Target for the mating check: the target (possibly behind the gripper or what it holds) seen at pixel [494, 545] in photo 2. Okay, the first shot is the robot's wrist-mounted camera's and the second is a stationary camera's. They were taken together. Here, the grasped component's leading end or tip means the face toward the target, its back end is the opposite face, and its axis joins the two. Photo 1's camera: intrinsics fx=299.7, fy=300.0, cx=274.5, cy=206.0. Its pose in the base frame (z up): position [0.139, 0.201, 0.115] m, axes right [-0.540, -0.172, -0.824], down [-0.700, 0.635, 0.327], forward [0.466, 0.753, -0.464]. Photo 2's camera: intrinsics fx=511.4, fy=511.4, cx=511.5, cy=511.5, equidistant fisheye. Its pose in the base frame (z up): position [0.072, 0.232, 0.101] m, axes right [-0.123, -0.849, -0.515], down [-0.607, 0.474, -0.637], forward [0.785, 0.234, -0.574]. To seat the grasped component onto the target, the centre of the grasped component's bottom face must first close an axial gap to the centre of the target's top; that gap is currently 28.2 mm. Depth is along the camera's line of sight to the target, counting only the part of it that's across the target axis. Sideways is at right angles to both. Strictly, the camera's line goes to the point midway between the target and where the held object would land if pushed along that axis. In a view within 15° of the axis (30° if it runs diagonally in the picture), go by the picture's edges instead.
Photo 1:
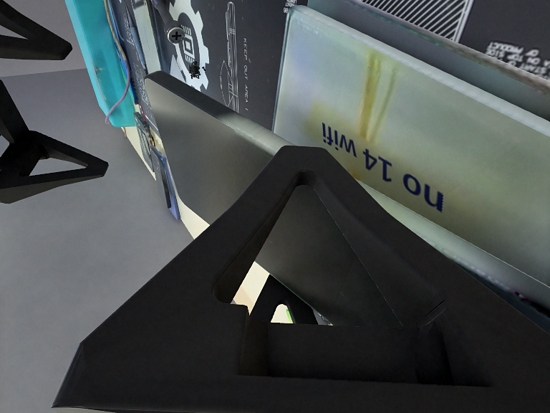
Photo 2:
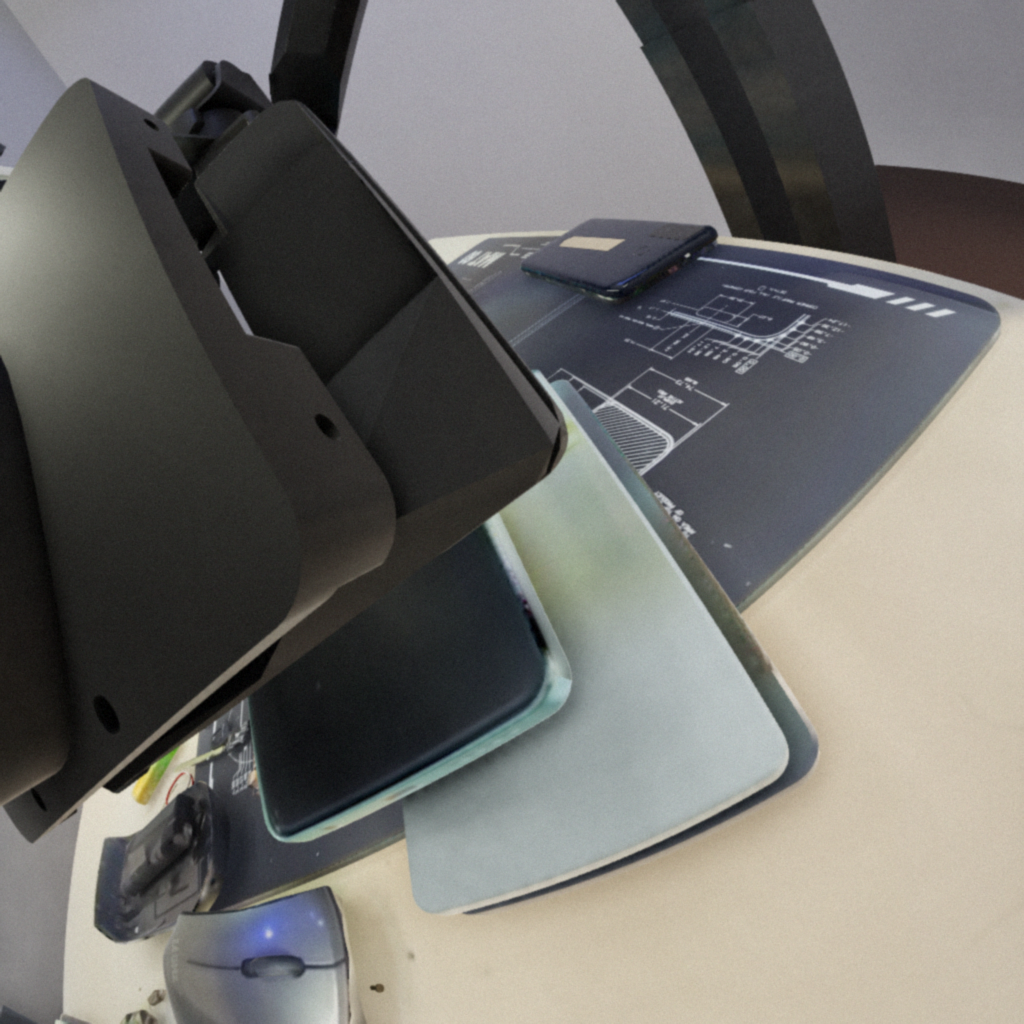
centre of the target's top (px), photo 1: (401, 181)
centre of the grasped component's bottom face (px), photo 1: (298, 225)
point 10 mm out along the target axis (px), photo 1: (384, 189)
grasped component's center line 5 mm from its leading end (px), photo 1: (290, 232)
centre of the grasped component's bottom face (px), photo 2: (343, 496)
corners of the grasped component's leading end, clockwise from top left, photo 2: (261, 416), (398, 285), (594, 711), (298, 844)
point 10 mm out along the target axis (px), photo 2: (473, 521)
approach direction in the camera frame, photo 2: [0.51, 0.64, 0.57]
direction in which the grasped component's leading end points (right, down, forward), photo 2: [0.52, 0.41, 0.75]
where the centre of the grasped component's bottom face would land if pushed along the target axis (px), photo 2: (406, 556)
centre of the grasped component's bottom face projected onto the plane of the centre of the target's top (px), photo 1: (345, 203)
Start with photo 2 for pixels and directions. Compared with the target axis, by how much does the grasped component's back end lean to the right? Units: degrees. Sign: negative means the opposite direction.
-10.8
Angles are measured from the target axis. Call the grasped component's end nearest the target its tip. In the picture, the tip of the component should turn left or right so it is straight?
left
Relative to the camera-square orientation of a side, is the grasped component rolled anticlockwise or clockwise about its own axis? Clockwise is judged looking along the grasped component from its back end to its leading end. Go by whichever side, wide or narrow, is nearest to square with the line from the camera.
clockwise
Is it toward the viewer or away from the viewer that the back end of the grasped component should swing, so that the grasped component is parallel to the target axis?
away
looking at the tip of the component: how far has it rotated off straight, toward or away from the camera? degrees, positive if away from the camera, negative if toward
+12.9°
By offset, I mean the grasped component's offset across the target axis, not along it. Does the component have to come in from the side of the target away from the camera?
Yes
